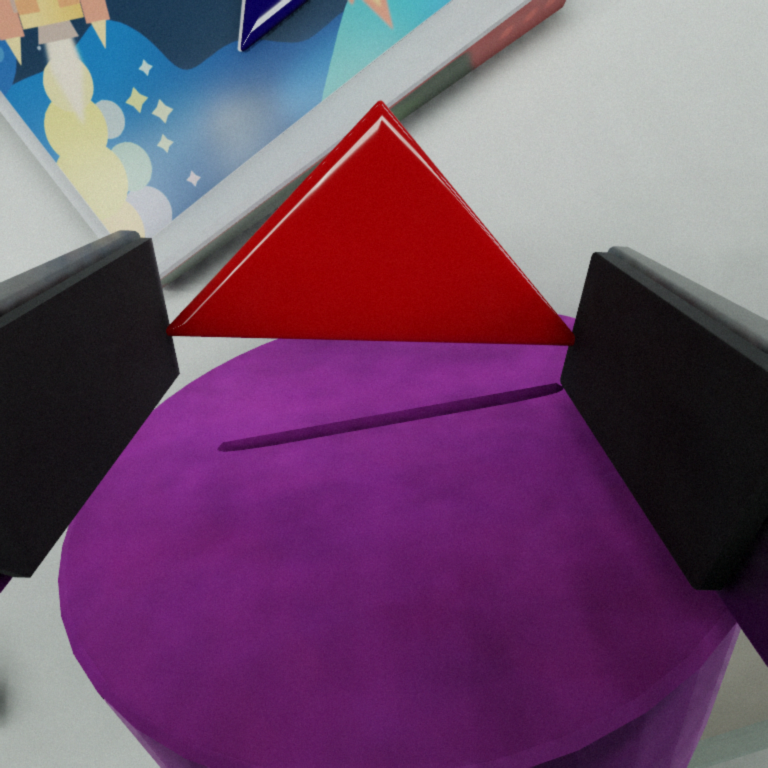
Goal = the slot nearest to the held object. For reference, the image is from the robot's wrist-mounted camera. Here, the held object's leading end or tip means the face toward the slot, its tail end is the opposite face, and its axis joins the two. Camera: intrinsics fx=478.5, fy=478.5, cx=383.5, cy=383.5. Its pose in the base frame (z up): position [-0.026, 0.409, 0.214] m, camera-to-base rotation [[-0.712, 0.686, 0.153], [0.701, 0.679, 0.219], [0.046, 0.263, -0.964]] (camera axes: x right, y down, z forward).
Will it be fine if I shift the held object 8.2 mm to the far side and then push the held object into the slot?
Not yet. Swing the held object's tail end 11.3° left and 9.0° to the near side, pivoting on its leading end. Turn it 3.2° counterclockwise, as seen from its tail end. Then make that move, and push it straight in.
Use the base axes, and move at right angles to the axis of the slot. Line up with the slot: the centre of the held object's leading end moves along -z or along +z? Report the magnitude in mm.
-z, 8.0 mm
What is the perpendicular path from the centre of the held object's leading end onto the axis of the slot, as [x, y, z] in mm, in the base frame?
[-1.5, -1.4, -8.0]
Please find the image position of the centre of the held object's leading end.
(374, 340)
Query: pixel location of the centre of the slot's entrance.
(390, 418)
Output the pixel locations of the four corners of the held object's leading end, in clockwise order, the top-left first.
(165, 337), (171, 333), (571, 343), (577, 347)
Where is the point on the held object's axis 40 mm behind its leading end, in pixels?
(380, 113)
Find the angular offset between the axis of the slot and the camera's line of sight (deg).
56.2°
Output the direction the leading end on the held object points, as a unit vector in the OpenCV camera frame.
[-0.03, 0.94, 0.35]
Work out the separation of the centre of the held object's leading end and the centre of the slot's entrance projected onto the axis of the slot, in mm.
24.5 mm
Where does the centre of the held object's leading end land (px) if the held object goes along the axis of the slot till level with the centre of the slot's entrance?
(392, 438)
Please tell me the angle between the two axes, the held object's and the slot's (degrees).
14.4°
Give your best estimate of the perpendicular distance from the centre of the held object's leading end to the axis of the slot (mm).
8.3 mm
